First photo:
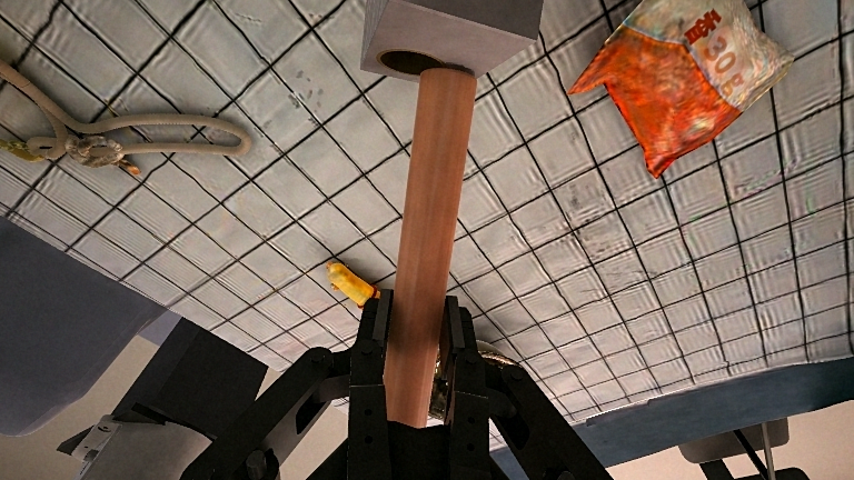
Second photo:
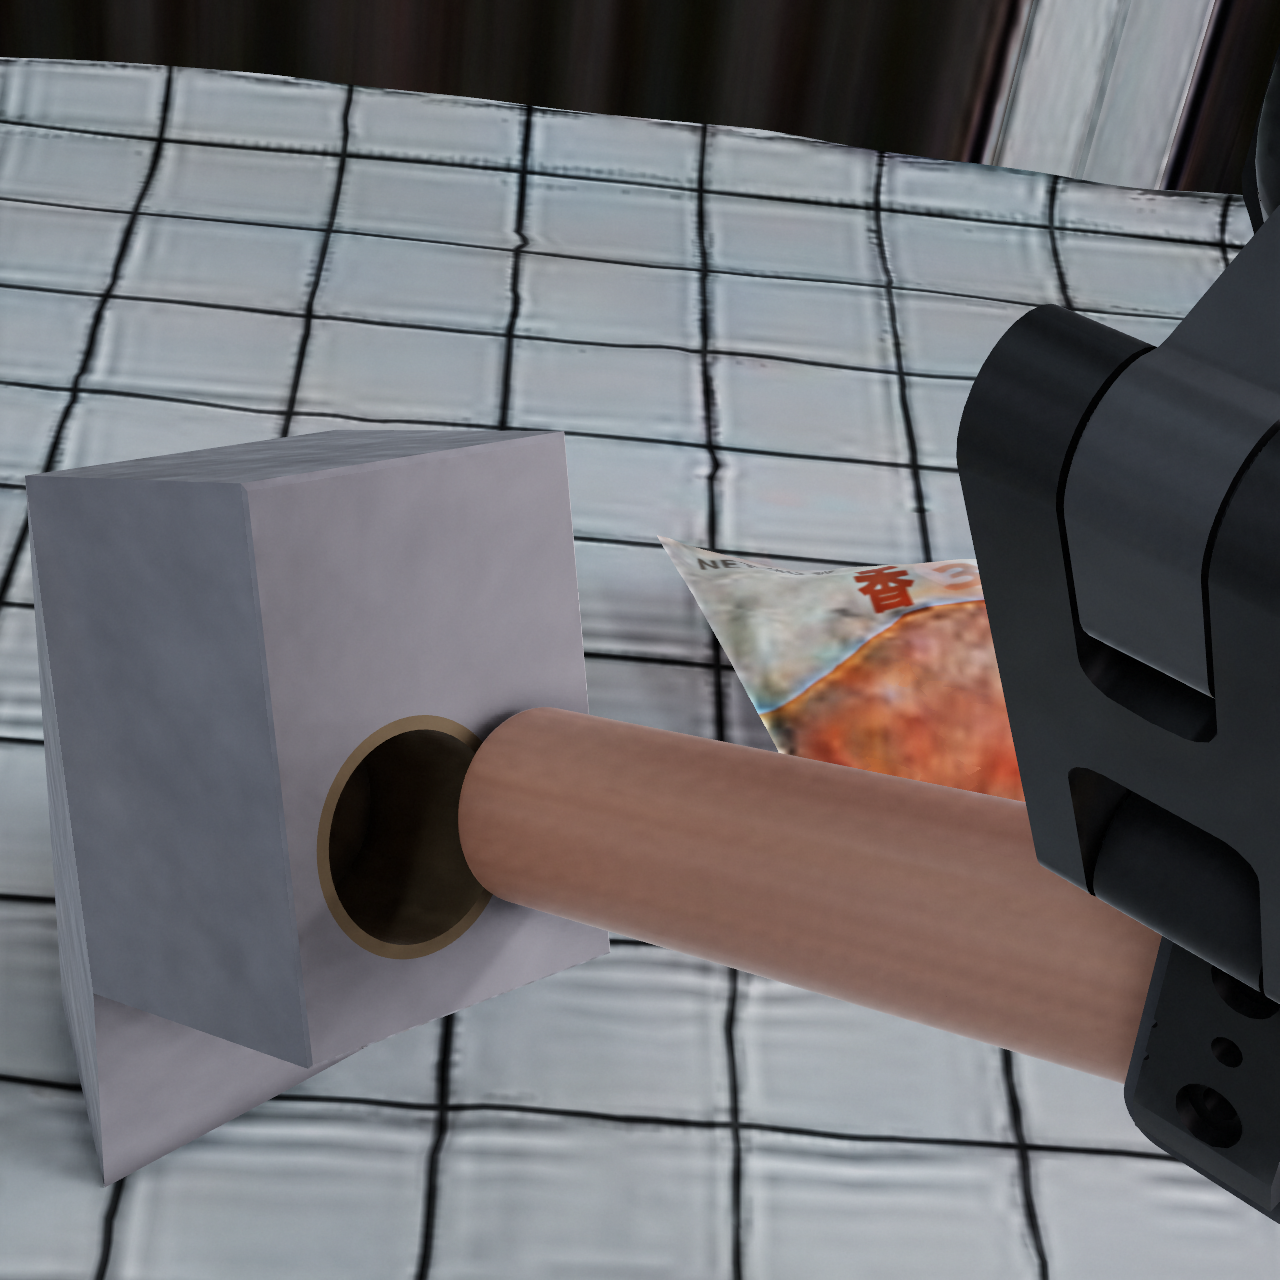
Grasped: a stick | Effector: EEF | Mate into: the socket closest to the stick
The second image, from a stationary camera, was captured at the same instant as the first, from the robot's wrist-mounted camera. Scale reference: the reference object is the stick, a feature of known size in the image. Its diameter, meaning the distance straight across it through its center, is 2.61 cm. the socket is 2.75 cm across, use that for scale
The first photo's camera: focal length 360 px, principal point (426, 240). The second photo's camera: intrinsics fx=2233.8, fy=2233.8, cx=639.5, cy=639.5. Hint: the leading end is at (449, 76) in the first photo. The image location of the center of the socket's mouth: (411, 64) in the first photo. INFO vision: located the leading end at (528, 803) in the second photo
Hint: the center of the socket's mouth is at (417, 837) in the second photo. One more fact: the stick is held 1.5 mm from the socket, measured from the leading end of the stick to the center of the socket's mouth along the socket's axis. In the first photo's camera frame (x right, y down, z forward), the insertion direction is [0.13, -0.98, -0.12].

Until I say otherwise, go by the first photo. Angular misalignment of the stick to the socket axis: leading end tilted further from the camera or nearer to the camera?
nearer
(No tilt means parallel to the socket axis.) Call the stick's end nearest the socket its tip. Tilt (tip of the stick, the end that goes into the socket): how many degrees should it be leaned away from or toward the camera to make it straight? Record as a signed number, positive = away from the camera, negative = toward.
3°
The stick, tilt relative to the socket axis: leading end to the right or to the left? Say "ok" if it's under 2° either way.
ok
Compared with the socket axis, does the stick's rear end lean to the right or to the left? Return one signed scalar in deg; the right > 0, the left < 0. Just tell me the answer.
0
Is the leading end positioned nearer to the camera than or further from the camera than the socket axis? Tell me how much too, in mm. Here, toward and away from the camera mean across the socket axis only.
4.4 mm further
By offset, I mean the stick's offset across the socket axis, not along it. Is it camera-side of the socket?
No.
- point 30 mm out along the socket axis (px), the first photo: (403, 133)
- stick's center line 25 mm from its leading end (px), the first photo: (441, 132)
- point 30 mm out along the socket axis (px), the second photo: (576, 871)
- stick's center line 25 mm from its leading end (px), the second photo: (663, 837)
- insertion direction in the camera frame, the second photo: [-0.70, -0.07, 0.71]
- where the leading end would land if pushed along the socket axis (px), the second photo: (521, 802)
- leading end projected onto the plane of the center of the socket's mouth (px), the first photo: (449, 72)
